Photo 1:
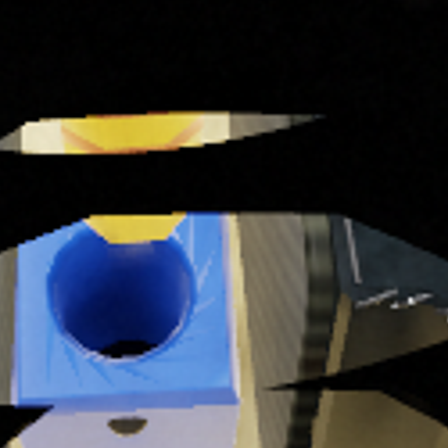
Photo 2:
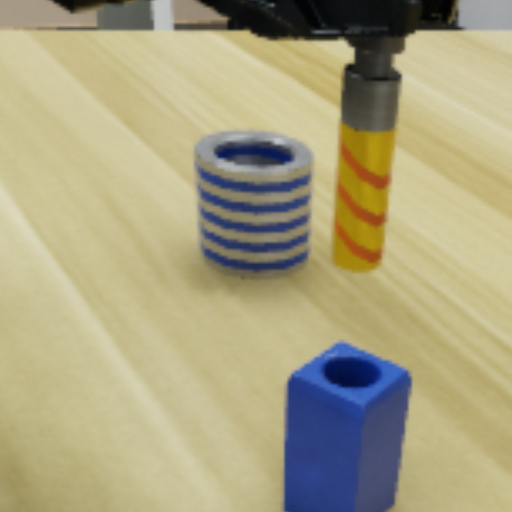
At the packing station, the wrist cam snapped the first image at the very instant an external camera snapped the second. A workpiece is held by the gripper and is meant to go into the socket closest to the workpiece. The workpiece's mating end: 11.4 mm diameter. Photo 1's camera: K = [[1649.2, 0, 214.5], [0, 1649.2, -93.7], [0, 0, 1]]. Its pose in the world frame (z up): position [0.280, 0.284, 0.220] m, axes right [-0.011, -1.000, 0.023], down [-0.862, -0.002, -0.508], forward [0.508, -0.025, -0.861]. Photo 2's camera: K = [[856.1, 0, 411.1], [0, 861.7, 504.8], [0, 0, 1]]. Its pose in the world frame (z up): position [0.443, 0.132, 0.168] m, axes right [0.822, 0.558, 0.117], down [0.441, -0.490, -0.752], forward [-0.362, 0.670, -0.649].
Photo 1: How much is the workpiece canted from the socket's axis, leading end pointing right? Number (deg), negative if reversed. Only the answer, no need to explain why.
0

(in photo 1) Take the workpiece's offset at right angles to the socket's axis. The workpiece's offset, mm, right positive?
1.9 mm

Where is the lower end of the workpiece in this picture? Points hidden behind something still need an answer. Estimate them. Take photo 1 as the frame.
[133, 182]

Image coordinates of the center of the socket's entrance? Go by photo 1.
[121, 289]

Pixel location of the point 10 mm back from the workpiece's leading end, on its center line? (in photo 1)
[132, 138]

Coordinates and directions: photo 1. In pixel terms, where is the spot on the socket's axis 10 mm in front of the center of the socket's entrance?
[118, 259]

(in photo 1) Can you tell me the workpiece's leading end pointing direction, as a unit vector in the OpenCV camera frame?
[-0.03, 0.52, 0.85]

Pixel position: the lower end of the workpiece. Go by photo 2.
[355, 260]

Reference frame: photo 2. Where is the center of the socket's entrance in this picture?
[351, 371]

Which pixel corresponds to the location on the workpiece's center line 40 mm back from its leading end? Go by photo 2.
[372, 77]

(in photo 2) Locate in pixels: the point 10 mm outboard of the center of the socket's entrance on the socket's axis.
[354, 337]

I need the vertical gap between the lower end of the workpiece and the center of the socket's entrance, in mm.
31.1 mm

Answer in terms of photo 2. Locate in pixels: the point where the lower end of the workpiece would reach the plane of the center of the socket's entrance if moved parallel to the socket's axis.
[346, 374]

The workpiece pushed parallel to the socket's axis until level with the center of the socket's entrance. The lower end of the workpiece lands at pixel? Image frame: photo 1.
[139, 288]
